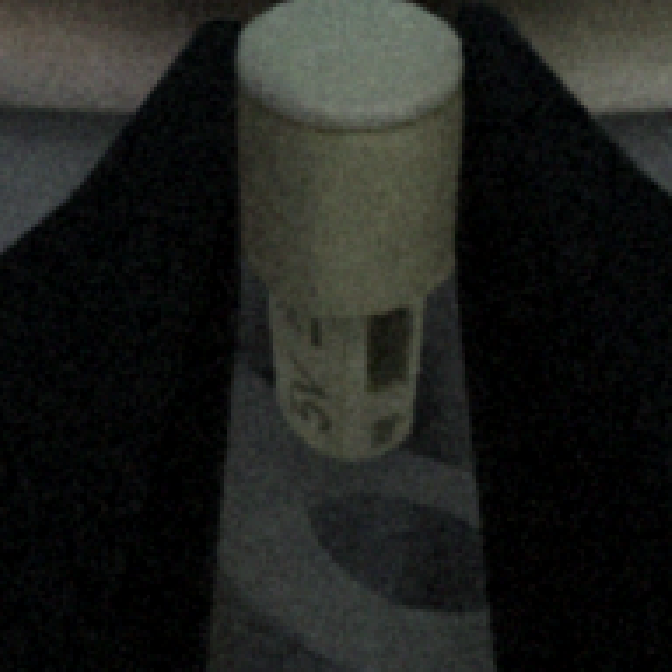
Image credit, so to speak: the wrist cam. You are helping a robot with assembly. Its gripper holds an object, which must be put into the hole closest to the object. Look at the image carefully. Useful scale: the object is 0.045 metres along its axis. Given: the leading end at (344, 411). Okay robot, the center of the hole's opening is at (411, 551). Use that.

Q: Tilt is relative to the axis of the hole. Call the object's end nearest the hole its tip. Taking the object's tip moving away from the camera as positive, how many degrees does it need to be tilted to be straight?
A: -25°
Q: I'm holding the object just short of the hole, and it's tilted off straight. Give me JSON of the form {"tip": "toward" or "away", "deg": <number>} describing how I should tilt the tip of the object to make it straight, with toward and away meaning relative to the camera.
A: {"tip": "toward", "deg": 25}
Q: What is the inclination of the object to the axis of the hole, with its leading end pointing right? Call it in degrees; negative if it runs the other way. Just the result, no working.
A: +12
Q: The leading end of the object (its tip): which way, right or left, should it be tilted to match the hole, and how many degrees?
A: Left, 12°
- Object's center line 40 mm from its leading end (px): (349, 90)
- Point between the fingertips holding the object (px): (347, 68)
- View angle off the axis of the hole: 60°
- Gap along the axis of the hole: 14 mm
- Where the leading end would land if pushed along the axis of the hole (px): (298, 519)
